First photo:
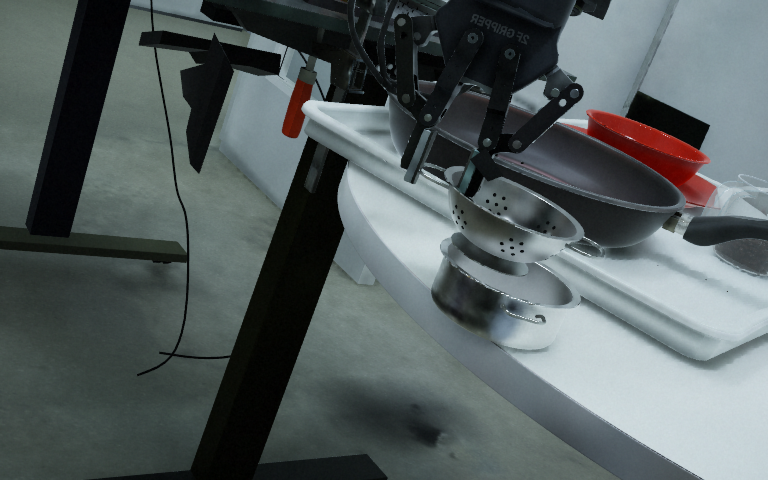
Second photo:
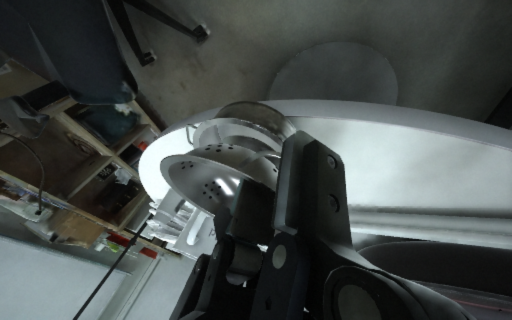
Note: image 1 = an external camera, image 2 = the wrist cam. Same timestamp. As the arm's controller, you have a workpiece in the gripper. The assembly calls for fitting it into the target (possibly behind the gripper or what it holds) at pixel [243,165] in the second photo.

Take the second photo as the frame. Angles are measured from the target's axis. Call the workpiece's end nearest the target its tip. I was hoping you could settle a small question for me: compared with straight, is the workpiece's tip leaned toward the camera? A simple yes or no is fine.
Yes
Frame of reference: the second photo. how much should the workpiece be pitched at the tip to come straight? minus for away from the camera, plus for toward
-3°
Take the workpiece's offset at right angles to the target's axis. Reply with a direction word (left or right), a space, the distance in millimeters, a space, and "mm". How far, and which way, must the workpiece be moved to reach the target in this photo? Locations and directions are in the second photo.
left 4 mm
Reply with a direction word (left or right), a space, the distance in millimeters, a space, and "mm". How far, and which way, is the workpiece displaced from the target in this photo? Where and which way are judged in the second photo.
right 4 mm
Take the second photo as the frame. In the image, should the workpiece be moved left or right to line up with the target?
Left
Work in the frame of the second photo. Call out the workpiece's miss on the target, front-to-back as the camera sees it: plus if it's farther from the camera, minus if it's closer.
-17 mm
